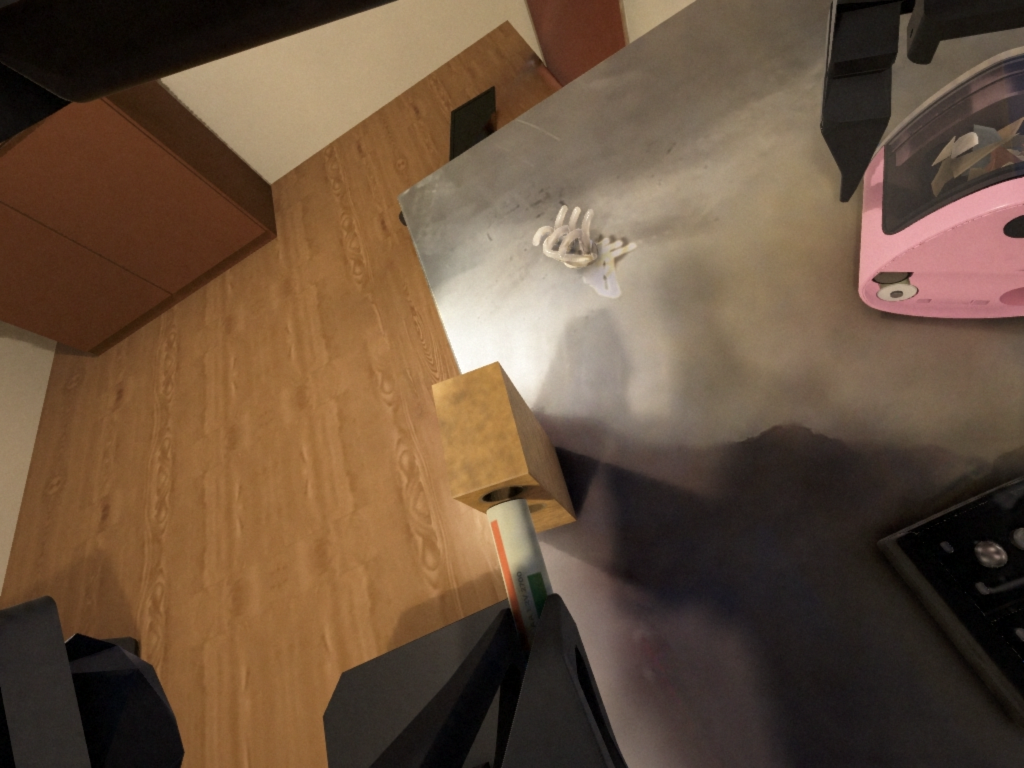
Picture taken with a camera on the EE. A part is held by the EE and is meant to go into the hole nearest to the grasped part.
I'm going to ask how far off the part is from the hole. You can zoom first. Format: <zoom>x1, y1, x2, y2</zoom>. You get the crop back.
<zoom>430, 410, 640, 620</zoom>
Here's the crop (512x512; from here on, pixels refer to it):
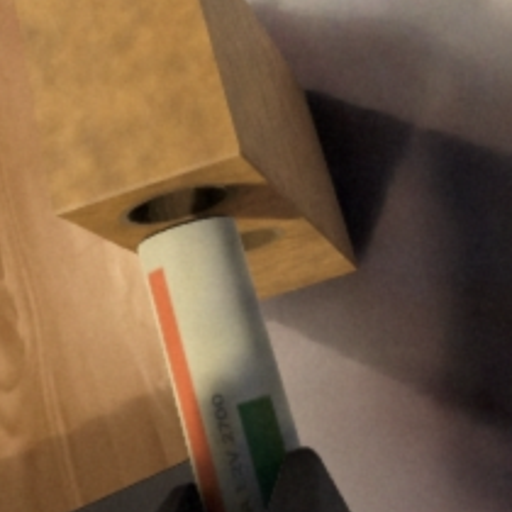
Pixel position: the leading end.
[185, 228]
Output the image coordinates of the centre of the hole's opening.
[177, 205]
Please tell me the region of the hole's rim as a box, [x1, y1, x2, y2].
[127, 186, 227, 223]
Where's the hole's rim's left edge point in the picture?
[127, 218]
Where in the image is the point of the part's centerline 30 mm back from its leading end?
[247, 456]
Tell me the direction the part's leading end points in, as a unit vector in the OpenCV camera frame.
[-0.27, -0.86, 0.43]
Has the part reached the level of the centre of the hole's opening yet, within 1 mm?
no
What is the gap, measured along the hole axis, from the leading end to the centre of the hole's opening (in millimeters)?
4.4 mm
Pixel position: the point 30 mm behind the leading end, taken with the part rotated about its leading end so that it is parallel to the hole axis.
[239, 458]
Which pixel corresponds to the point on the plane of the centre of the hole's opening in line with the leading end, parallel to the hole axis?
[177, 198]
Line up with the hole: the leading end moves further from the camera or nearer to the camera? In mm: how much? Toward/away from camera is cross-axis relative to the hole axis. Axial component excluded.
further, 3.7 mm
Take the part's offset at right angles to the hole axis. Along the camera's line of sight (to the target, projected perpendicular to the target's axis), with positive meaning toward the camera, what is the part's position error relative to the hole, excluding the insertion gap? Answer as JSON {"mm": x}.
{"mm": 3.7}
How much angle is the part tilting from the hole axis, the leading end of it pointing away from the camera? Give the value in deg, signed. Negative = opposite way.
-2.9
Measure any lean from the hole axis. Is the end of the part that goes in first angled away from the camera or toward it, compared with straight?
toward
